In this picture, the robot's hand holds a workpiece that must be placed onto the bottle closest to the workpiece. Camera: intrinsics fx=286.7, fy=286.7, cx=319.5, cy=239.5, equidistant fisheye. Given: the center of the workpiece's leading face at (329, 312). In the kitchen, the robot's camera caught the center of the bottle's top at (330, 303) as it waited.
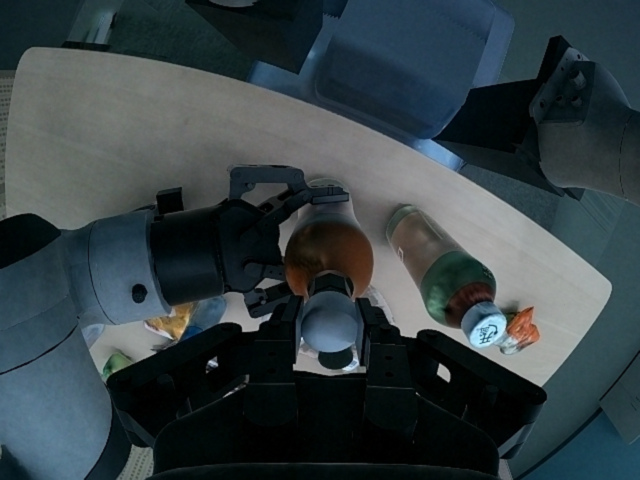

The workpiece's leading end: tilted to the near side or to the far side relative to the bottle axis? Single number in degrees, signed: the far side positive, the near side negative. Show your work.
If it were straight, the workpiece would be seen about 37° from end-on
It's seen about 37° from end-on
Its rear end leans 37 - 37 = 0°
So: 0
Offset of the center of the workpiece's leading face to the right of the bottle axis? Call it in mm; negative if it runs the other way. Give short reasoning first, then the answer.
Leading end at (329, 312), bottle at (330, 303)
Gap along the axis ≈ 5.2 mm
Pushed straight on, it lands at (329, 307)
Its miss has a component of 1.2 px left
Scale that way ≈ 1.77 px/mm
Offset = 1.2 / 1.77 = 0.7 mm
So: -0.7
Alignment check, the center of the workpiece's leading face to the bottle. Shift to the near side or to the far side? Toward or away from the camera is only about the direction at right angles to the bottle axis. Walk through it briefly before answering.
Leading end at (329, 312), bottle at (330, 303)
Gap along the axis ≈ 5.2 mm
Pushed straight on, it lands at (329, 307)
Its miss has a component of 4.1 px to the far side
Scale that way ≈ 1.44 px/mm
Offset = 4.1 / 1.44 = 2.8 mm
So: Near side
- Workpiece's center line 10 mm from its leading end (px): (329, 323)
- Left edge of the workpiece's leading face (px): (303, 313)
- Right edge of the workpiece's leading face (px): (356, 311)
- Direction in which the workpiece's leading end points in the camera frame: [0.04, -0.38, 0.92]
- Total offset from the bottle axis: 2.9 mm
